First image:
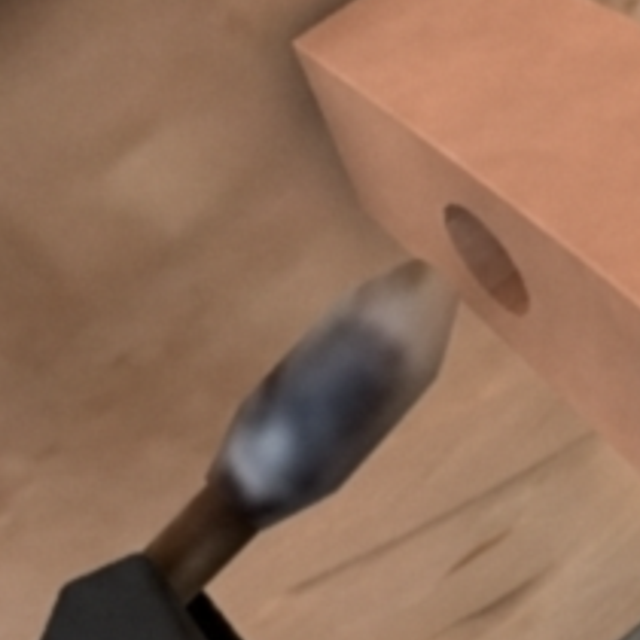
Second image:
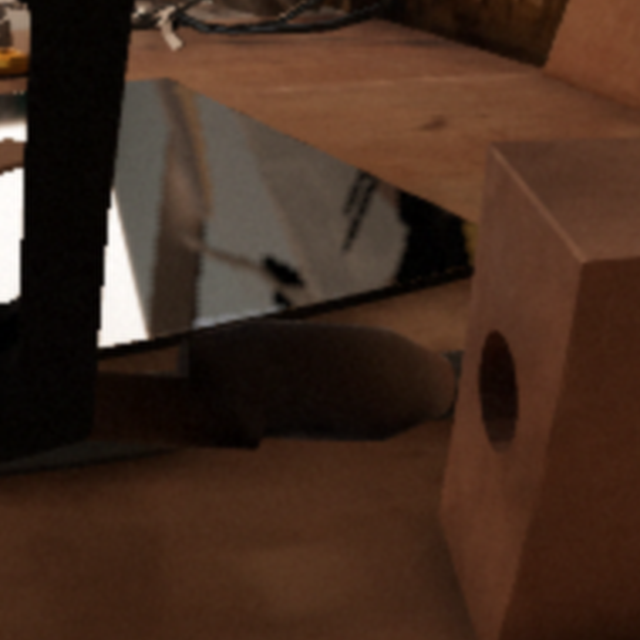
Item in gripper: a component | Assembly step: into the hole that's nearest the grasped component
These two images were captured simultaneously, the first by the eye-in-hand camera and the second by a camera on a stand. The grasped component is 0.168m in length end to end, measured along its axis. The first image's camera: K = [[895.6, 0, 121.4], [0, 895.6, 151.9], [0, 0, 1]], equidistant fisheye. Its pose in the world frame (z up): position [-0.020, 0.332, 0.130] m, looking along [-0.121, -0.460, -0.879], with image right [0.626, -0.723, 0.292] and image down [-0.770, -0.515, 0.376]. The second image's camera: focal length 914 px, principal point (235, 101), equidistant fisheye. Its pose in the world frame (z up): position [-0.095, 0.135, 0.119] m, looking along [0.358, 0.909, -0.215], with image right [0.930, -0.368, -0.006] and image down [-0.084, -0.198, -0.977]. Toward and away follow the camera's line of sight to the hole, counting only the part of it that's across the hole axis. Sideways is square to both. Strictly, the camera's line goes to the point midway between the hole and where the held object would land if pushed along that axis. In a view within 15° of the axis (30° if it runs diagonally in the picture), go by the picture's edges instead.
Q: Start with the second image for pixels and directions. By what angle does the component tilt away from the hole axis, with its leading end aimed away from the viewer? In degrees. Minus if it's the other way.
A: 13
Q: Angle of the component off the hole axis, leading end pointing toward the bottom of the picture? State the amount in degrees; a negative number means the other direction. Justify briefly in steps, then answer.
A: Leading end at (442, 385)
30 mm back along its center line: (257, 380)
If it were straight, that would be at (250, 394)
The difference has a component of 13.3 px toward the top of the picture
At about 6.62 px/mm, that's 13.3 / 6.62 = 2.0 mm
Its back end leans asin(2.0 / 30) = 4° that way, so its leading end points toward the bottom of the picture
Final answer: 4
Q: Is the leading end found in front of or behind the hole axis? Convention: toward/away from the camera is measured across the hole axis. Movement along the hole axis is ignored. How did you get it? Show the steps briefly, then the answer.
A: The second image: leading end at (442, 385), hole at (497, 392)
The first image: leading end at (436, 278), hole at (485, 260)
Let g be the gap along the axis, d the offset away from the second image's camera, and s the offset downward in the second image
s ≈ -1.7 mm
In the second image it looks 8.5 mm out along the axis: 0.95 g + 0.3 d = 8.5
In the first image it looks -2.1 mm across the axis (down is positive): -0.96 d - 0.28 s = -2.1
Solving: g = 8.1 mm, d = 2.7 mm
Final answer: behind
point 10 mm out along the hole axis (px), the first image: (431, 301)
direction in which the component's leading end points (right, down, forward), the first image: [0.69, -0.72, 0.12]
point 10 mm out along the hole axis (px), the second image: (435, 397)
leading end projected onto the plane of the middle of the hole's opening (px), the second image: (491, 381)
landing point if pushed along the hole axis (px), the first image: (480, 244)
